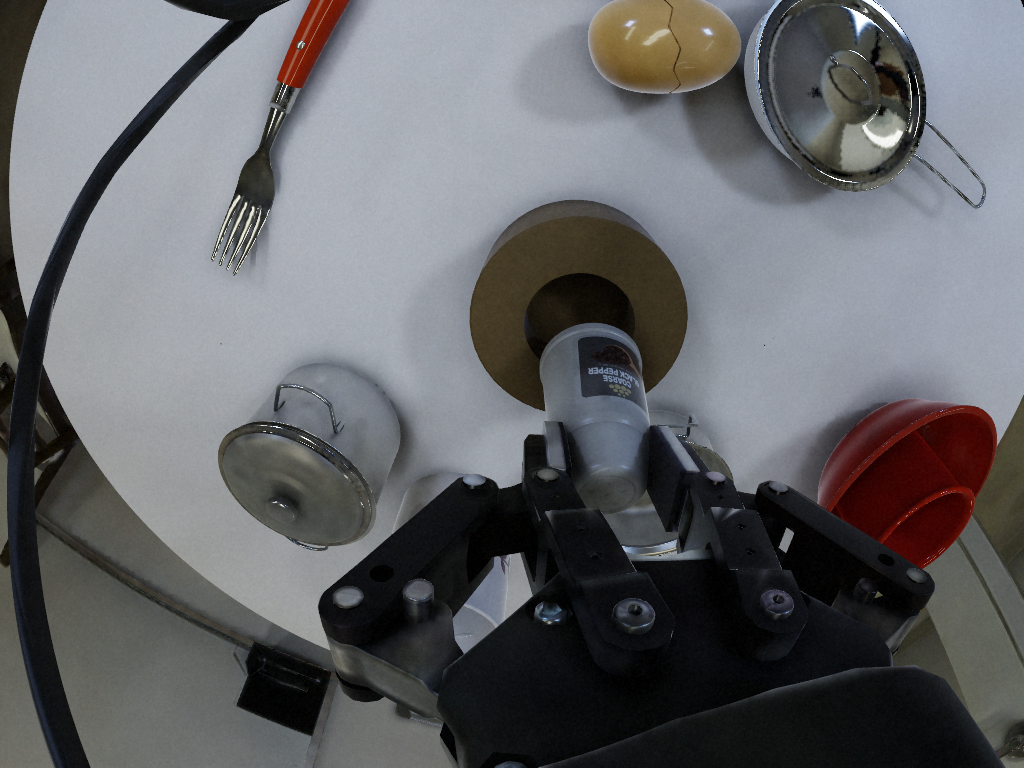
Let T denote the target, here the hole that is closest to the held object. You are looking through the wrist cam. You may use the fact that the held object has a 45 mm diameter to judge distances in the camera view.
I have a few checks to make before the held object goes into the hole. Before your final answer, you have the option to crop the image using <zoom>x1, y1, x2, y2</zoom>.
<zoom>390, 210, 740, 560</zoom>
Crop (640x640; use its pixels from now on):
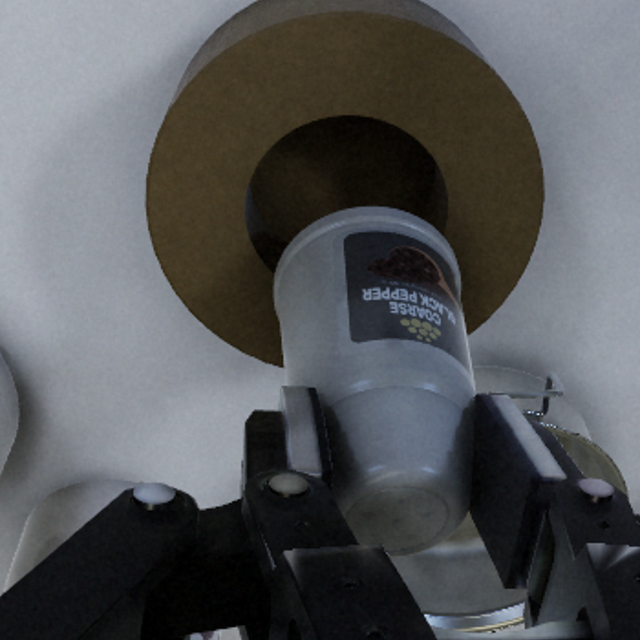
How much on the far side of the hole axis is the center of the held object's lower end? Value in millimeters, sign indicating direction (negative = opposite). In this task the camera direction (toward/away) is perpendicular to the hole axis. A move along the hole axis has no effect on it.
16.9
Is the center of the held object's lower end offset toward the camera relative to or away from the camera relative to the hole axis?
Away
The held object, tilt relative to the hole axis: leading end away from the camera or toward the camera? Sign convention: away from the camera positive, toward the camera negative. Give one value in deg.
-7.0
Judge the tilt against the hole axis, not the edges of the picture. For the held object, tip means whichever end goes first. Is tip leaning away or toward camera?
toward
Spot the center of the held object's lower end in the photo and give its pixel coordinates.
(366, 282)
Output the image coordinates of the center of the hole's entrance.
(347, 212)
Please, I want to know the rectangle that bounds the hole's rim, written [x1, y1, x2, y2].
[245, 115, 448, 300]
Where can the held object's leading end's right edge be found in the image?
(457, 270)
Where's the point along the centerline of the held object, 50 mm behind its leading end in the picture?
(386, 433)
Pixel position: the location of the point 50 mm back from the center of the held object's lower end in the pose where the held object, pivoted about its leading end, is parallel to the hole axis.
(383, 411)
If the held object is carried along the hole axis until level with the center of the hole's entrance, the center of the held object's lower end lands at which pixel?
(364, 272)
